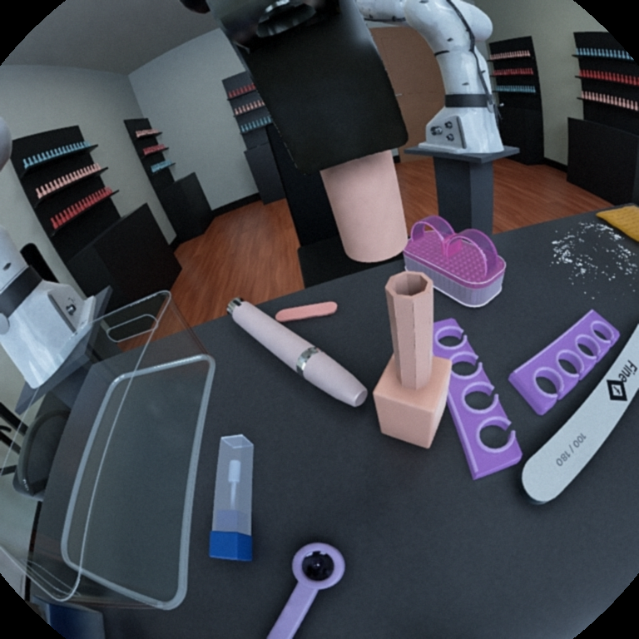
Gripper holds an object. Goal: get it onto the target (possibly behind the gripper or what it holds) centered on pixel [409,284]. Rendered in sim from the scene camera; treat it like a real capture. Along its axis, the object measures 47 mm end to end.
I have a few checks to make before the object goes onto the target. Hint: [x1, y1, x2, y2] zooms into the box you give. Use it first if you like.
[280, 160, 480, 360]
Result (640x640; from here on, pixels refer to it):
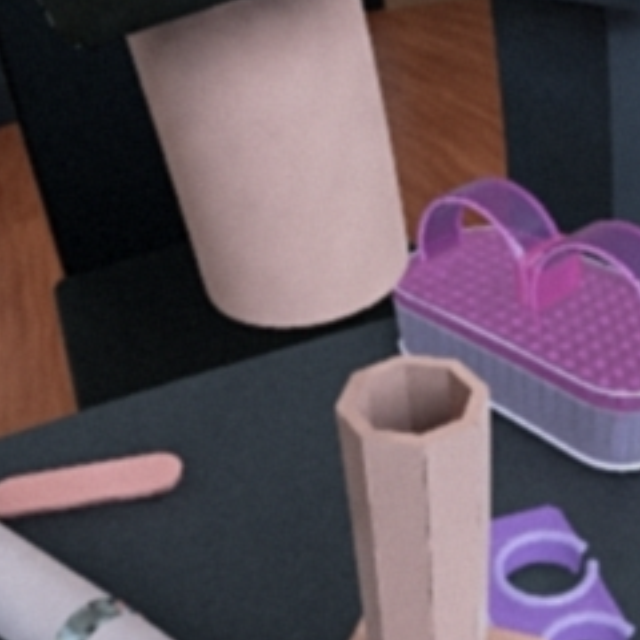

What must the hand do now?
Swing the object's back end 5.7° away from the viewer, pivoting on its leading end. Move the object 7.7 mm to the right and 5.9 mm toward the viewer. Then push it straight on.
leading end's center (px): [306, 264]
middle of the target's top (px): [412, 397]
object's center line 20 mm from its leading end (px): [253, 52]
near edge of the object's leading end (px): [311, 325]
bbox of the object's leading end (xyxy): [206, 211, 408, 326]
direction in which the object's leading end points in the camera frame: [0.30, 0.65, 0.69]
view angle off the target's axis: 53.9°
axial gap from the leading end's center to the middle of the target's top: 11.3 mm
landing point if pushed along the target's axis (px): [324, 370]
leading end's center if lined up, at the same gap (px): [400, 285]
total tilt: 6.0°
